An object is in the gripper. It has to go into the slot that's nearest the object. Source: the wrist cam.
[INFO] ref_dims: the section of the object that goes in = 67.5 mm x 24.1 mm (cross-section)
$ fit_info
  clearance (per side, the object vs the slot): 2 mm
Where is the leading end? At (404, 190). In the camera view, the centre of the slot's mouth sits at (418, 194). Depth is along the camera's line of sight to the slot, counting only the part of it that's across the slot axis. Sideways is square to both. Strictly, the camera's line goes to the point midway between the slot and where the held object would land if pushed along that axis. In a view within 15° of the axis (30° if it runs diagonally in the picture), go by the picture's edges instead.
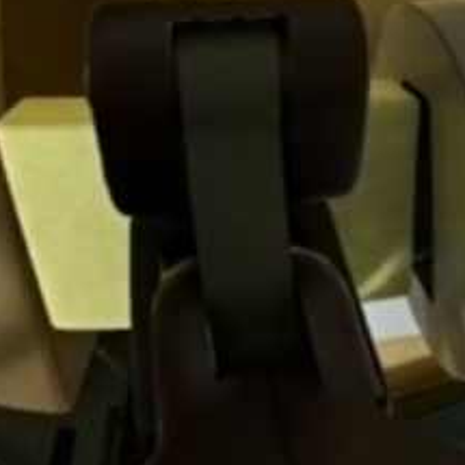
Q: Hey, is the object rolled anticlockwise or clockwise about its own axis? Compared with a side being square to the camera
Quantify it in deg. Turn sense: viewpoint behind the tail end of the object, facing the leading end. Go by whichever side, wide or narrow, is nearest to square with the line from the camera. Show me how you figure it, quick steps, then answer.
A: Across its leading end, its midline runs from (400, 276) to (408, 88)
Square to the camera, that would run from (419, 293) to (388, 87)
So it's rolled about 29° clockwise
Final answer: clockwise, 29°
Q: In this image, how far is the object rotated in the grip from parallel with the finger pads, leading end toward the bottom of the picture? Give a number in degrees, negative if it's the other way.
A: 0
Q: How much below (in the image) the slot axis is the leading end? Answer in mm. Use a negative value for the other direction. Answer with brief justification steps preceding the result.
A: Leading end at (404, 190), slot at (418, 194)
Gap along the axis ≈ 4.8 mm
Pushed straight in, it lands at (419, 187)
Its miss has a component of 6.7 px toward the top of the picture
Scale that way ≈ 3.14 px/mm
Offset = 6.7 / 3.14 = 2.1 mm
Final answer: -2.1
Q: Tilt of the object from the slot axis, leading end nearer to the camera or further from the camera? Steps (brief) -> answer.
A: If it were straight, the object would be seen about 76° from end-on
It's seen about 70° from end-on
Its tail end leans 76 - 70 = 6° nearer to the camera, so its leading end points further from the camera
Final answer: further
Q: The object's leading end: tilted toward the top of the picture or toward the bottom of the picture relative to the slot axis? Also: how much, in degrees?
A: down, 1°
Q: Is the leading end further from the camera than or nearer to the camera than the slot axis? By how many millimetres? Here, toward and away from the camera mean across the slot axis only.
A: Can't tell exactly from this view: probably between 9.0 mm nearer and 2.0 mm further. I'd look again from closer, or from another side.
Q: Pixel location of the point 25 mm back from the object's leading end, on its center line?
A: (326, 201)
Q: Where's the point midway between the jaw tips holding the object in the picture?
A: (219, 185)
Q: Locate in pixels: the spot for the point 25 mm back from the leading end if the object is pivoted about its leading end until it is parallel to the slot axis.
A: (324, 203)
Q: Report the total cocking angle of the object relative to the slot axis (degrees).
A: 7°
